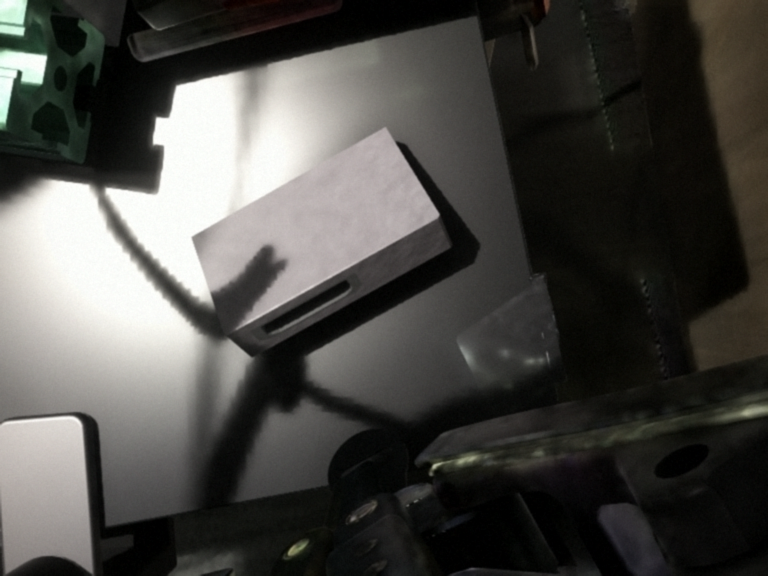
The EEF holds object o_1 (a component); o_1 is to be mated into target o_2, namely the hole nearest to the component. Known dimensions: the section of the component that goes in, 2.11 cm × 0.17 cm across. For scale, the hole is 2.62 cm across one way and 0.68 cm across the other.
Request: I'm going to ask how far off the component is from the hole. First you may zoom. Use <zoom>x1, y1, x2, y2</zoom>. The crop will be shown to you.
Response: <zoom>190, 220, 480, 510</zoom>
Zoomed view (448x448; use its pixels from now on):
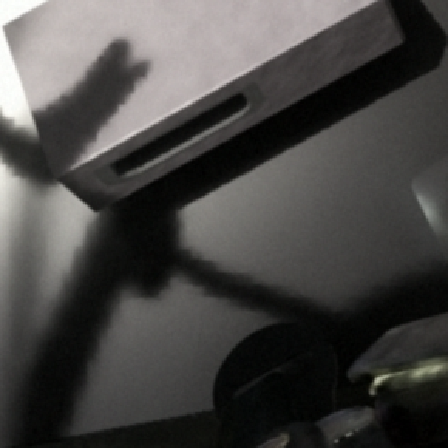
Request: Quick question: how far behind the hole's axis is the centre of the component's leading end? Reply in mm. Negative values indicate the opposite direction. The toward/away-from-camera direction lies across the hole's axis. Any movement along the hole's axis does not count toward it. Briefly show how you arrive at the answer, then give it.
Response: Leading end at (255, 332), hole at (182, 137)
Gap along the axis ≈ 33.1 mm
Pushed straight in, it lands at (189, 177)
Its miss has a component of 39.5 px away from the viewer
Scale that way ≈ 3.05 px/mm
Offset = 39.5 / 3.05 = 13.0 mm
=> 13.0
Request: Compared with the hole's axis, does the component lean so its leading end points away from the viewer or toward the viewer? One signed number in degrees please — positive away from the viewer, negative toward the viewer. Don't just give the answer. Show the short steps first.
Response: If it were straight, the component would be seen about 66° from end-on
It's seen about 51° from end-on
Its back end leans 66 - 51 = 15° toward the viewer, so its leading end points away from the viewer
=> 15
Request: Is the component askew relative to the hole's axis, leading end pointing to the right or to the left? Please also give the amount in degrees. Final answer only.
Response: 1° right
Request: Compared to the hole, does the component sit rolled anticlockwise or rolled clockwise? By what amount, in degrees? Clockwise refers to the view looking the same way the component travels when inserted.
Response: 2° clockwise
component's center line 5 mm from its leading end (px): (264, 354)
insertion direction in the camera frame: [-0.39, -0.75, 0.54]
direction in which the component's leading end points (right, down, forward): [-0.32, -0.59, 0.74]
